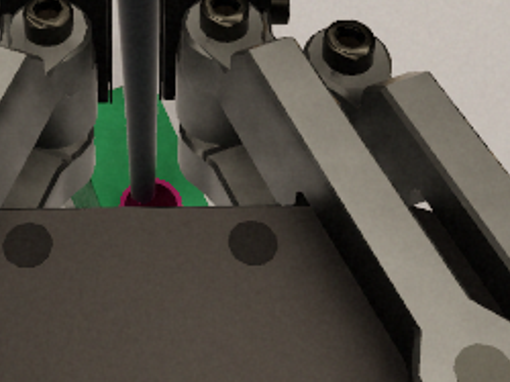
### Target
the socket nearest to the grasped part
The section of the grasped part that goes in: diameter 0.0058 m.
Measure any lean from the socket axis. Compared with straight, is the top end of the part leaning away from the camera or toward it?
Toward

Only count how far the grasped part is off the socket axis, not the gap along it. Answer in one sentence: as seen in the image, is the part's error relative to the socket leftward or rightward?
Its error is leftward.

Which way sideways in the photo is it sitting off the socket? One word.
left

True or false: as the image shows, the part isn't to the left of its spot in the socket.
False

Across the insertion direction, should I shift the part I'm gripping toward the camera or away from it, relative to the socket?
I should shift it toward the camera.

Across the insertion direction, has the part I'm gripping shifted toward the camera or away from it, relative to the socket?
It has shifted away from the camera.

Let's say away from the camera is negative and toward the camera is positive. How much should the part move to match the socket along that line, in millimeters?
+2.4 mm
